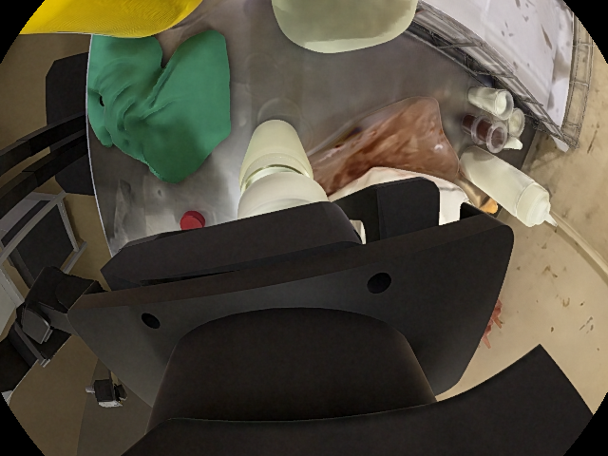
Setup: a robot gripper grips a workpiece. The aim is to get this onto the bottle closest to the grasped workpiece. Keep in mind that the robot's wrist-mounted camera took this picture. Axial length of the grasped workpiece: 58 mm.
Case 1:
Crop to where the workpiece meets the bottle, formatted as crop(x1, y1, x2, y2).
crop(200, 120, 360, 280)
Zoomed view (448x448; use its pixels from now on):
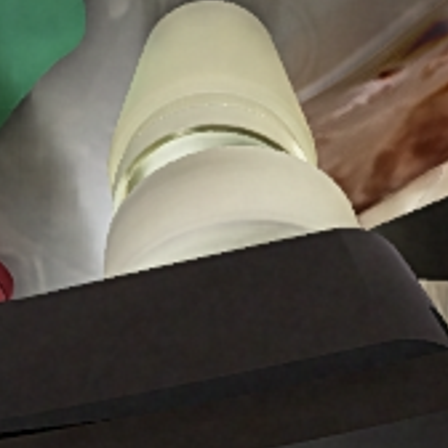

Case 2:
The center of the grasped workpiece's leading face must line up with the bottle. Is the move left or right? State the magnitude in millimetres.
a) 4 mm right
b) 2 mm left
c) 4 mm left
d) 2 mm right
c

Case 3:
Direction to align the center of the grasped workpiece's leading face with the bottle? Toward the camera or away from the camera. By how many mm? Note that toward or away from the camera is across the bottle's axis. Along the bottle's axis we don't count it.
2 mm away

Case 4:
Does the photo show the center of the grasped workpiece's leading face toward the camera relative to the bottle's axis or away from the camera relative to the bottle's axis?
Toward

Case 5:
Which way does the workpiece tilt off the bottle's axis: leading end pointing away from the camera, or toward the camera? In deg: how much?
7.0 degrees toward

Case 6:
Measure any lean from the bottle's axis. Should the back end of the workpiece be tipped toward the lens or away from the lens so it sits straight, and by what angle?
Toward the lens, 7.0°
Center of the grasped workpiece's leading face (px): (233, 256)
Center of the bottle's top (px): (214, 220)
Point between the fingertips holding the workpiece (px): (240, 290)
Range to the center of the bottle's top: 16.1 cm
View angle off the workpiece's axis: 38.6 degrees
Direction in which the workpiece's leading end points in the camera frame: [-0.14, -0.67, 0.73]
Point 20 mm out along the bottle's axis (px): (216, 264)
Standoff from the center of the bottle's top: 21 mm
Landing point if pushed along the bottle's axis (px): (229, 211)
